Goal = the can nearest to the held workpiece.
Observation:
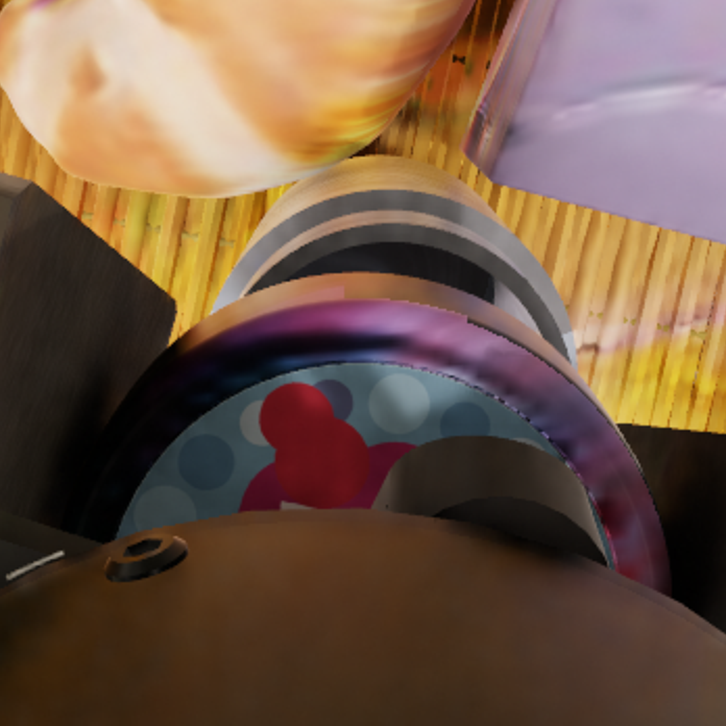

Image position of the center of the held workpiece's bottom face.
[360, 547]

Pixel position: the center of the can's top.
[391, 405]

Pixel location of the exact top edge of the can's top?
[392, 220]

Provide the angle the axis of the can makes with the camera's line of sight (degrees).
13.6 degrees

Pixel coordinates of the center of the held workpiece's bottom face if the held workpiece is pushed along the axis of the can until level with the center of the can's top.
[359, 454]

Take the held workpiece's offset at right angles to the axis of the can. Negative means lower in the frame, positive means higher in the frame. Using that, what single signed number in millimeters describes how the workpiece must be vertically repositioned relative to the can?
+5.4 mm

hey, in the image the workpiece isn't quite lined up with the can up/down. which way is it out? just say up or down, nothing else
down

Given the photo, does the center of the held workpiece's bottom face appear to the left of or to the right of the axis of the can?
Left

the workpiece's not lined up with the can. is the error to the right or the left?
to the left
